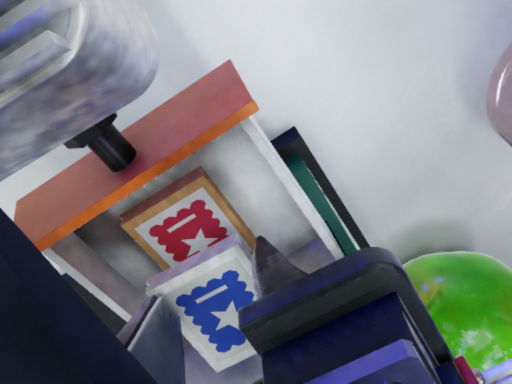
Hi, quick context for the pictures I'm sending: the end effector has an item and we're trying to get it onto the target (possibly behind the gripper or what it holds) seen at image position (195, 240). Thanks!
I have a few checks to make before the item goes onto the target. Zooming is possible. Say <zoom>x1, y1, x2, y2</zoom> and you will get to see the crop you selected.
<zoom>40, 104, 320, 384</zoom>
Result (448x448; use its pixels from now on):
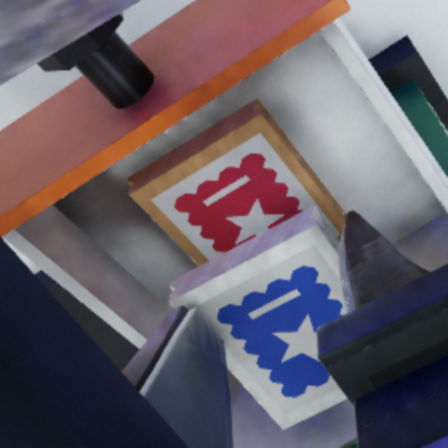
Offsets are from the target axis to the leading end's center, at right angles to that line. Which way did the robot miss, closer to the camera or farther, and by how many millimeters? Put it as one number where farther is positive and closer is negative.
+8 mm
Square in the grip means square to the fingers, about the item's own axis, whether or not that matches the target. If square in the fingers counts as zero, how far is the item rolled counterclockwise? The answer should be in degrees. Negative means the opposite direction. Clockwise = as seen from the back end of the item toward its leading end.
-1
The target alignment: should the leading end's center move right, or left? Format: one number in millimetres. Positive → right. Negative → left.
-4
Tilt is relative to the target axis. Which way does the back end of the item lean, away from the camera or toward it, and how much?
Toward the camera, 5 degrees.
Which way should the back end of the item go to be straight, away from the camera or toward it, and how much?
Away from the camera, 5 degrees.
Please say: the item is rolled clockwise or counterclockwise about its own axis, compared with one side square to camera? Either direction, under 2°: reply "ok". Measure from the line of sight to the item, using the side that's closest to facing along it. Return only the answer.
Counterclockwise
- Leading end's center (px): x=296, y=314
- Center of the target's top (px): x=249, y=218
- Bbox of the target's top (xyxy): [127, 113, 357, 309]
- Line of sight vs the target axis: 40°
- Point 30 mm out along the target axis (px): x=275, y=320
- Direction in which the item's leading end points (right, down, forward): [-0.13, -0.50, 0.85]
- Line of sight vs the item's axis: 41°
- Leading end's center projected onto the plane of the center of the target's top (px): x=275, y=241
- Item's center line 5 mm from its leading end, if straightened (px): x=301, y=332
